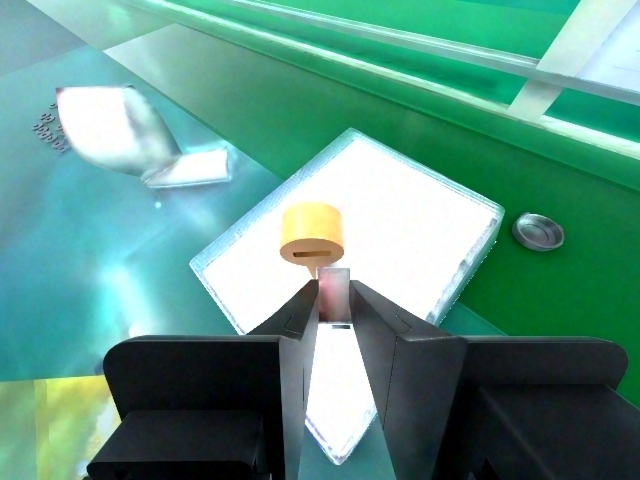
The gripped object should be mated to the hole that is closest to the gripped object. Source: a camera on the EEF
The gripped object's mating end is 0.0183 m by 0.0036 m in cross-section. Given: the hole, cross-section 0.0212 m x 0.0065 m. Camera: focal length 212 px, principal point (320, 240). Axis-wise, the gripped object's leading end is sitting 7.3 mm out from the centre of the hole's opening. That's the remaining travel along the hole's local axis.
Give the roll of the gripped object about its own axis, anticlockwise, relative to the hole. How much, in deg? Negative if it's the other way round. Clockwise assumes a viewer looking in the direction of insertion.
-5

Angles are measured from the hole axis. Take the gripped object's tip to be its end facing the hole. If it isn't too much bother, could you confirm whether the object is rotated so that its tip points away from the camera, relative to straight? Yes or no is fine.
No

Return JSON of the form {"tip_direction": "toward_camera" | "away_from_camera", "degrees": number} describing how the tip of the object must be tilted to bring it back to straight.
{"tip_direction": "away_from_camera", "degrees": 5}

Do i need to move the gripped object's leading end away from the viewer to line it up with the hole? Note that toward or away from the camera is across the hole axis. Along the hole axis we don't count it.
no

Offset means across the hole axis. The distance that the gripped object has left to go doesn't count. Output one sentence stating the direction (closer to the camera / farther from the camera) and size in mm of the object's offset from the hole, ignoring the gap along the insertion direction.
The object is 2.9 mm farther from the camera.

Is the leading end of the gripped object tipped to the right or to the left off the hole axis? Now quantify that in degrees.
right, 1°
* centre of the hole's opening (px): (312, 254)
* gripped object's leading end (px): (332, 268)
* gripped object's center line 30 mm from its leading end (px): (334, 327)
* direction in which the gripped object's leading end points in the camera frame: [0.00, -0.91, 0.41]
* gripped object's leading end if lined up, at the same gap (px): (312, 266)
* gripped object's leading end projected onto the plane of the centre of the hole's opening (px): (332, 255)
